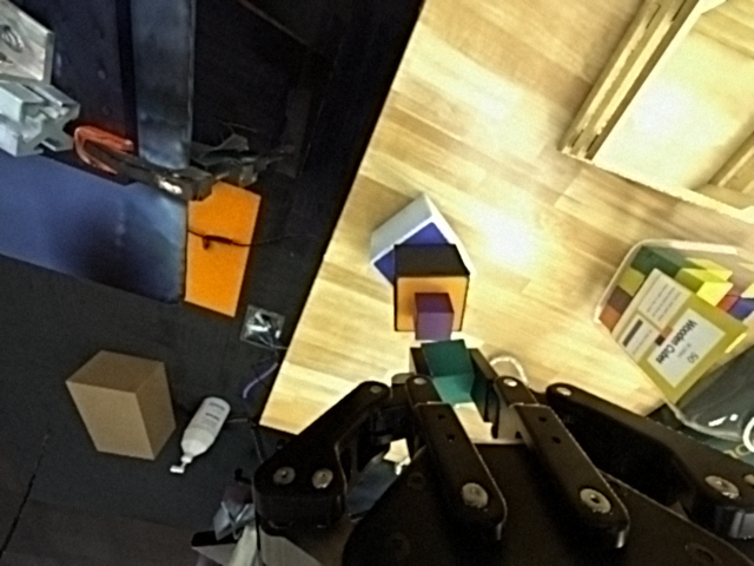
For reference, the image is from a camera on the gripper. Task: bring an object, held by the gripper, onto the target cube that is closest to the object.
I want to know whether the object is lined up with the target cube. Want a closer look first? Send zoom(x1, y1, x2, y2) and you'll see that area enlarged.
zoom(360, 260, 520, 420)
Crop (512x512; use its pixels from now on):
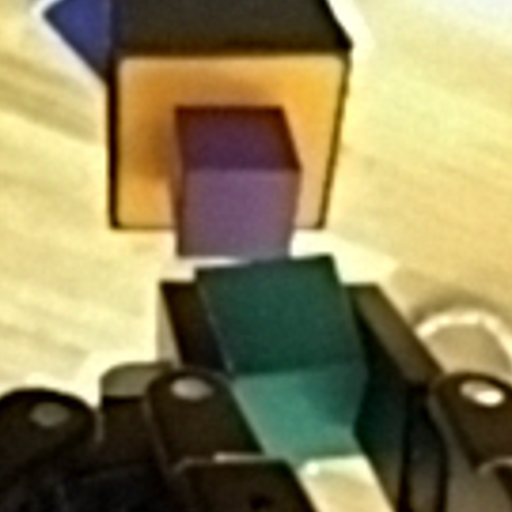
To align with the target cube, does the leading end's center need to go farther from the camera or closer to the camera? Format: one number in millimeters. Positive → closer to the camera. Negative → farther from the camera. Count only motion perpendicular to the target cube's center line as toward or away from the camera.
-1.8
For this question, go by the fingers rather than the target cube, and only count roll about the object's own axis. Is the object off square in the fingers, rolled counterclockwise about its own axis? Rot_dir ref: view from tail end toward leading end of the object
yes
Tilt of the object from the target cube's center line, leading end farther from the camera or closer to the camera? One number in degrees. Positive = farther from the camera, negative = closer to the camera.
-3
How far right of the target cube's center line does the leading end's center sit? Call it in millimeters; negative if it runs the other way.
1.9
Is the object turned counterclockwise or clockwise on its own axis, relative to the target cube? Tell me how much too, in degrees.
counterclockwise, 10°
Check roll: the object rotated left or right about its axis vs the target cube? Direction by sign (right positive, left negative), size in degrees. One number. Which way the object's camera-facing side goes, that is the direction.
-10
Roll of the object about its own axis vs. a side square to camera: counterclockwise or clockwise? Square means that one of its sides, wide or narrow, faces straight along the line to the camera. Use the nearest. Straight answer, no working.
clockwise
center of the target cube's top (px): (238,217)
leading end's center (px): (266,303)
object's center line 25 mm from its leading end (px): (289,420)
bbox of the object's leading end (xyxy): [191, 248, 336, 353]
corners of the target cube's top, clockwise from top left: (182,169), (307,171), (291,263), (174,261)
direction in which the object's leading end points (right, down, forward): [0.03, -0.57, 0.82]
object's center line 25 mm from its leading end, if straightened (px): (290,415)
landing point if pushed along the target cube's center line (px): (246,209)
